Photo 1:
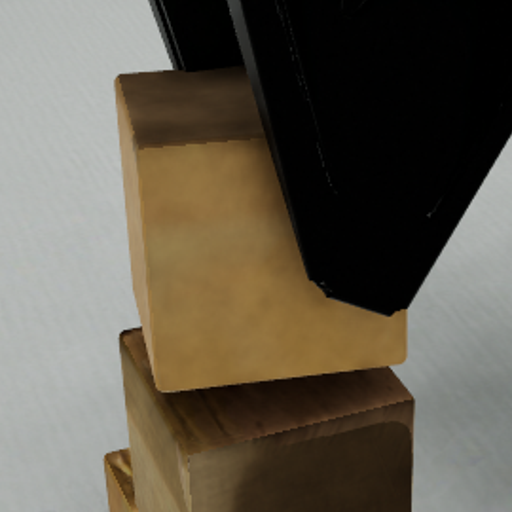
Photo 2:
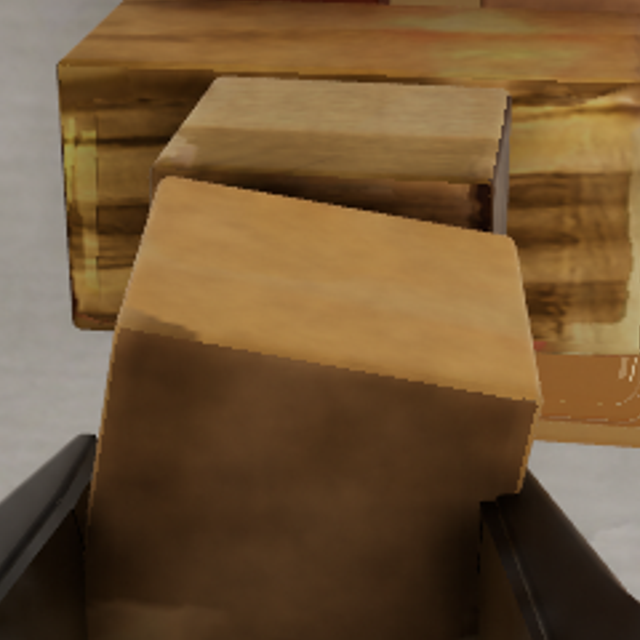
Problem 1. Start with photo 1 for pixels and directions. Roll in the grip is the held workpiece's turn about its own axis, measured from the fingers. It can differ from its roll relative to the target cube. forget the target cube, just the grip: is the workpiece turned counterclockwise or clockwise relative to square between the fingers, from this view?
clockwise

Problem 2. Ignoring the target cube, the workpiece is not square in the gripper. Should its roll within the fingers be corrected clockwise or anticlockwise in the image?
Anticlockwise

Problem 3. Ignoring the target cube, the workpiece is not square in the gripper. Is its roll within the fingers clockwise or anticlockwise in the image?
Clockwise

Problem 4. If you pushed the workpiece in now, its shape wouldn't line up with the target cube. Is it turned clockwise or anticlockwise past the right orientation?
It's turned clockwise past it.

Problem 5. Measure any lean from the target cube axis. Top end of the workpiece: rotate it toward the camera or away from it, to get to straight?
Toward

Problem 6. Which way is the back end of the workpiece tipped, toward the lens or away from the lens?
Away from the lens

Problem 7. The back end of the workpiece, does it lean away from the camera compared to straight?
Yes
